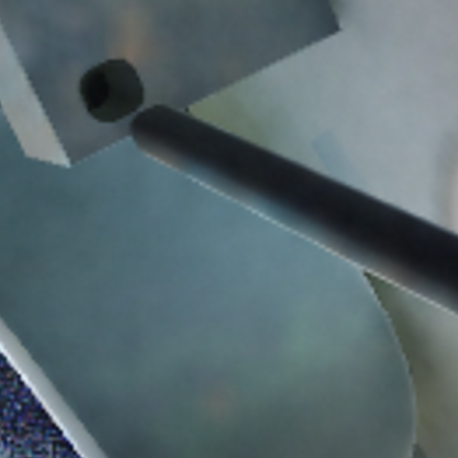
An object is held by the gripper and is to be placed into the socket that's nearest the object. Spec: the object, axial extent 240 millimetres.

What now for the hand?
Tilt the object's back end 6° toward the top of the picture, pivoting on its leading end. Move the object 5 mm toward the top of the picture and 2 mm away from the viewer. Then slide it straight in.
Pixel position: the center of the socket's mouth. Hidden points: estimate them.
(112, 90)
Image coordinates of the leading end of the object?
(153, 127)
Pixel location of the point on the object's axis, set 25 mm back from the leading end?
(211, 155)
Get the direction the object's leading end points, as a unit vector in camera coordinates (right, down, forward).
[-0.56, -0.24, 0.79]
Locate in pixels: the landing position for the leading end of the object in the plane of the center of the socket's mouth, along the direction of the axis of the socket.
(98, 118)
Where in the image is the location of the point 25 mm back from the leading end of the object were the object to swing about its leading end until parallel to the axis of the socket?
(211, 137)
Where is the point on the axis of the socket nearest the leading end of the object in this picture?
(168, 97)
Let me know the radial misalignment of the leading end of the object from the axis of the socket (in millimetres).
6
